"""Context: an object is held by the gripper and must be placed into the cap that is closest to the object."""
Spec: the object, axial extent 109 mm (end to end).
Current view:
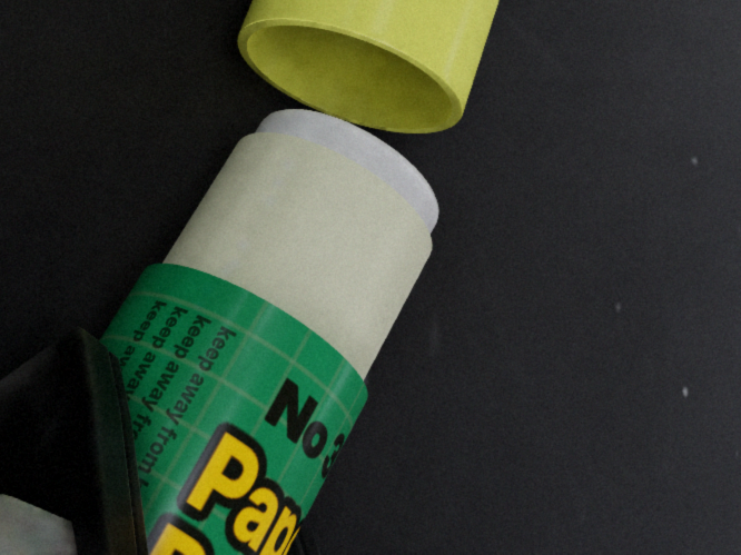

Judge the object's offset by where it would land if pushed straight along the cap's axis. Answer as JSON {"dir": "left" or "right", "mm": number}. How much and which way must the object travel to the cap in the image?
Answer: {"dir": "left", "mm": 4.0}

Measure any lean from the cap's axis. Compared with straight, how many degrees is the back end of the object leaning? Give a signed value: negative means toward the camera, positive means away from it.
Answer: -7°

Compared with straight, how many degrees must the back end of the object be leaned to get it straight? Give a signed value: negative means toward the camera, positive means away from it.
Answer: +7°

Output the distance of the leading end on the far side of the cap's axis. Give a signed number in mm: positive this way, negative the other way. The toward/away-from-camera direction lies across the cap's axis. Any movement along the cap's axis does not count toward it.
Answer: -2.5

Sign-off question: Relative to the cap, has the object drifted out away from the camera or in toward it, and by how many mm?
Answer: In toward the camera, 2.5 mm

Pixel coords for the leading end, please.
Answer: (350, 169)

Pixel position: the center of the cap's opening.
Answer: (348, 80)

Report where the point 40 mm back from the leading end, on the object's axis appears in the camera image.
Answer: (186, 454)

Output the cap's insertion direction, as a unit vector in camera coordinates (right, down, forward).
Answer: [0.33, -0.89, 0.32]

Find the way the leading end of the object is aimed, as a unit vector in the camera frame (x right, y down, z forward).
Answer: [0.47, -0.78, 0.41]

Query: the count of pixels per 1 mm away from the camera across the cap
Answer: 2.8

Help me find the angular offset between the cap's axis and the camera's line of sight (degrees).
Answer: 69 deg

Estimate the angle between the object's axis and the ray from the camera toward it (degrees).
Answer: 66 deg

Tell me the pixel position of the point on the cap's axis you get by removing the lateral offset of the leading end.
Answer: (317, 164)

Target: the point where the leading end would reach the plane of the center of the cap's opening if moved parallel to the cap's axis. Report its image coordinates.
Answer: (380, 84)
